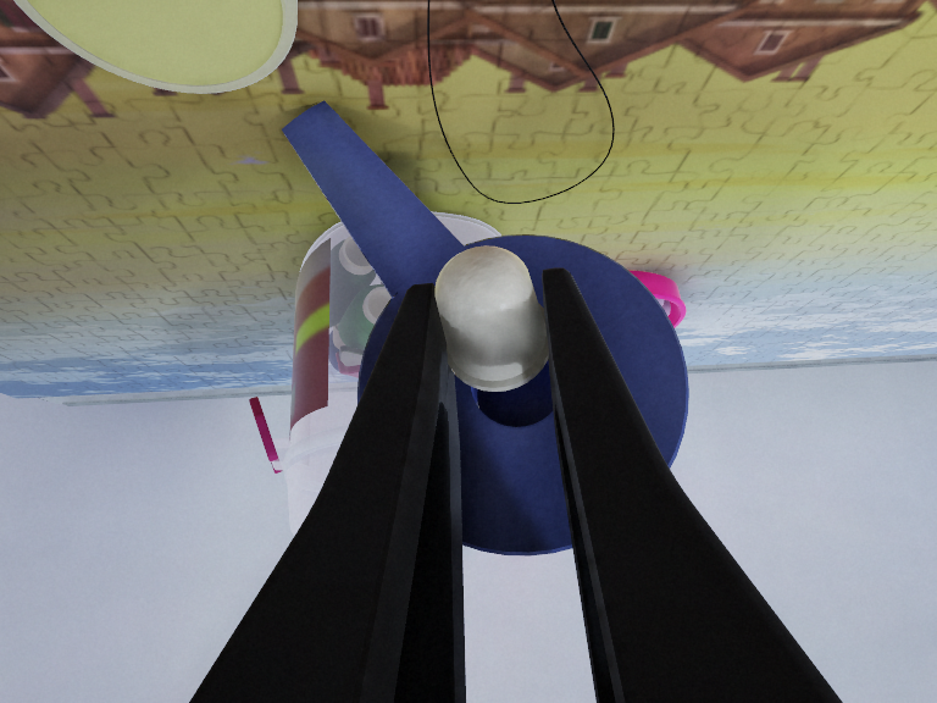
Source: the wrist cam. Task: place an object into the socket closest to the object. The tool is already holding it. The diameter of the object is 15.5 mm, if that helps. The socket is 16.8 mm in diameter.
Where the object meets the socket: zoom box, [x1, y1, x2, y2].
[380, 220, 640, 480]
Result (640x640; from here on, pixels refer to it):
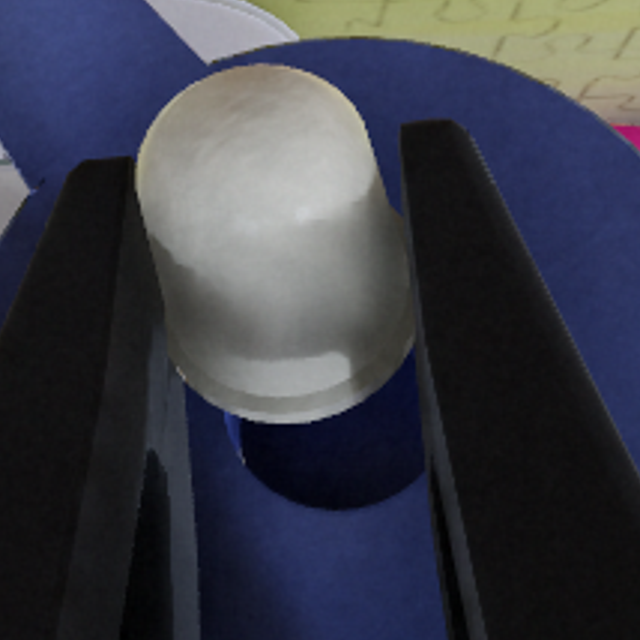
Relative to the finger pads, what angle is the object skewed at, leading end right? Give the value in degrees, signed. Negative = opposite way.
2
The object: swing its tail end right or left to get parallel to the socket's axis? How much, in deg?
Right, 1°
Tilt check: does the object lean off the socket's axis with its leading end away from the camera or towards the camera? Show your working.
Leading end at (289, 297)
10 mm back along its center line: (265, 215)
If it were straight, that would be at (273, 234)
The difference has a component of 21.5 px away from the camera
At about 17.98 px/mm, that's 21.5 / 17.98 = 1.2 mm
Its tail end leans asin(1.2 / 10) = 7° that way, so its leading end points towards the camera
So: Towards
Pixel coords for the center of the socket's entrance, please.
(336, 396)
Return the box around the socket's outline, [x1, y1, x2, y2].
[223, 287, 453, 510]
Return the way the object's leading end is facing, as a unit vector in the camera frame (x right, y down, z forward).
[0.17, 0.41, 0.90]
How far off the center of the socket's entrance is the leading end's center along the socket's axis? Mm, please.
23.4 mm
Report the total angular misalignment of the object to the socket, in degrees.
7°
